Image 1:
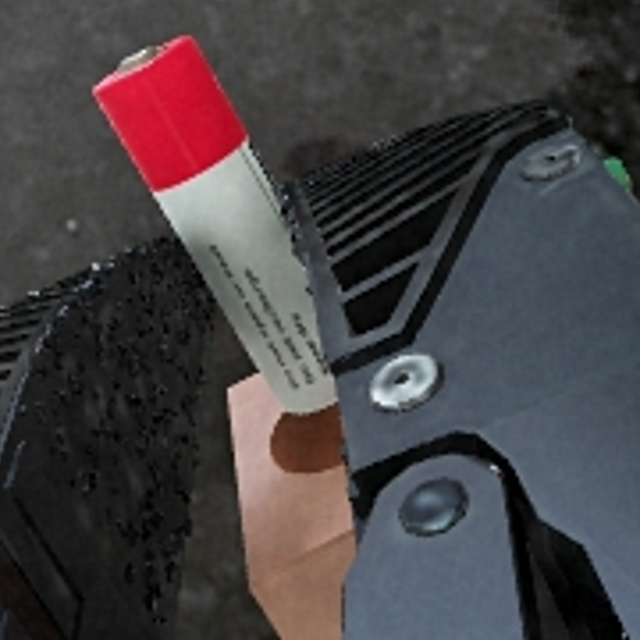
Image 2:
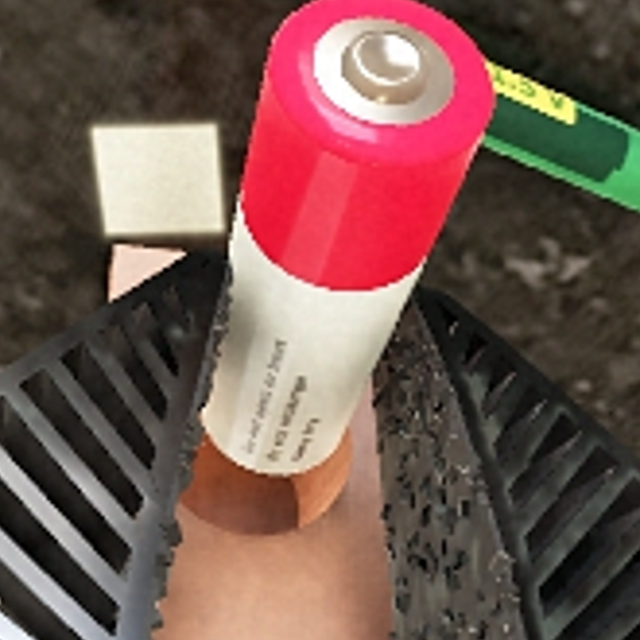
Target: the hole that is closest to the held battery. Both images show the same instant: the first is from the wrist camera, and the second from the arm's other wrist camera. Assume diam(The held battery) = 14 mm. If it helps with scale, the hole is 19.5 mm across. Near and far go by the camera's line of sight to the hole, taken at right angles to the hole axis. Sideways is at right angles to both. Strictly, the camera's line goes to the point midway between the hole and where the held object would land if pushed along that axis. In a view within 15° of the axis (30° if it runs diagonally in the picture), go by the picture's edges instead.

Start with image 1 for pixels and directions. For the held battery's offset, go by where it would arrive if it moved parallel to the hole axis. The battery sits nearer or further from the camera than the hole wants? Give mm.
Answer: Further, 1.7 mm.

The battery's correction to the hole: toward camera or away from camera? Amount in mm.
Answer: Toward camera, 1.7 mm.

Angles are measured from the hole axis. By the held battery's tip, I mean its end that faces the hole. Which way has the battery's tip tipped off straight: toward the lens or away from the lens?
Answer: Toward the lens, by 6°.

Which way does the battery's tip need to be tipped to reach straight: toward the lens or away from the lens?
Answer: Away from the lens, by 6°.

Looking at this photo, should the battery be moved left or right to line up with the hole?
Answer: It should be moved left.
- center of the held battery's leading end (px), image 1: (327, 380)
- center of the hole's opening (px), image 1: (335, 417)
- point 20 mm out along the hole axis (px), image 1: (265, 298)
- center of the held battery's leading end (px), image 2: (274, 408)
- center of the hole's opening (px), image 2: (254, 439)
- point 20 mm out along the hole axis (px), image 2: (287, 370)
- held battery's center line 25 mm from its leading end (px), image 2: (317, 275)
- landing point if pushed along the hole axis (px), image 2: (267, 422)
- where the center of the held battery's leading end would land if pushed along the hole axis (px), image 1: (341, 404)

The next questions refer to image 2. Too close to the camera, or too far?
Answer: Too far.

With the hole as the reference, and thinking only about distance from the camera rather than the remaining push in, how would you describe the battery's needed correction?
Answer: Closer to the camera
